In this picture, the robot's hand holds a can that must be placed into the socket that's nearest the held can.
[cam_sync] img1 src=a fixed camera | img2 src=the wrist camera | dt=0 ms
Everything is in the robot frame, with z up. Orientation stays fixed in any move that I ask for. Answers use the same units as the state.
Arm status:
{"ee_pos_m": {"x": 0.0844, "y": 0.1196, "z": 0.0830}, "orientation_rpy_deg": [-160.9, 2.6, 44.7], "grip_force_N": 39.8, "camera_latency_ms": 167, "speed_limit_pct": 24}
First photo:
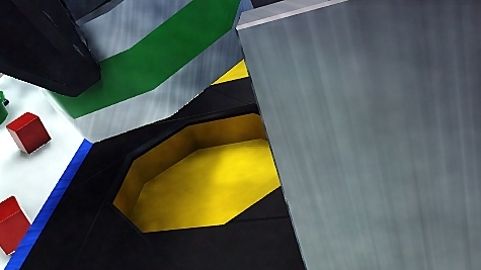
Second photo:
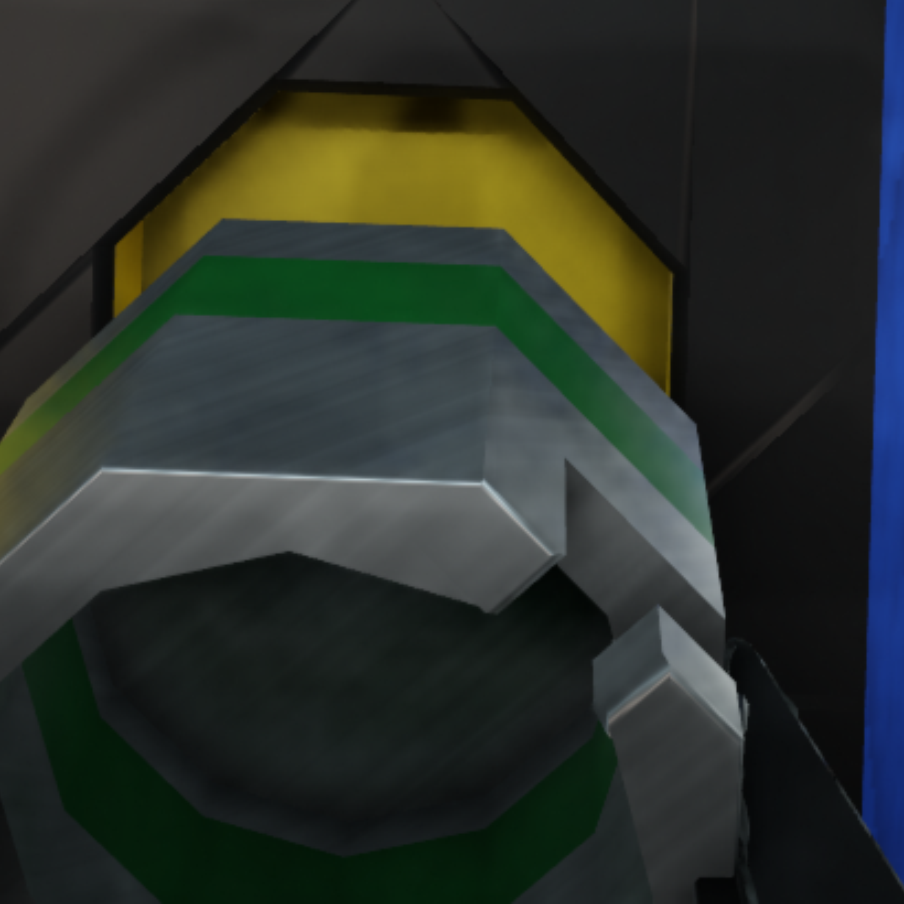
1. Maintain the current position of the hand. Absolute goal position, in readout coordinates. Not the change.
{"x": 0.0844, "y": 0.1196, "z": 0.0830}
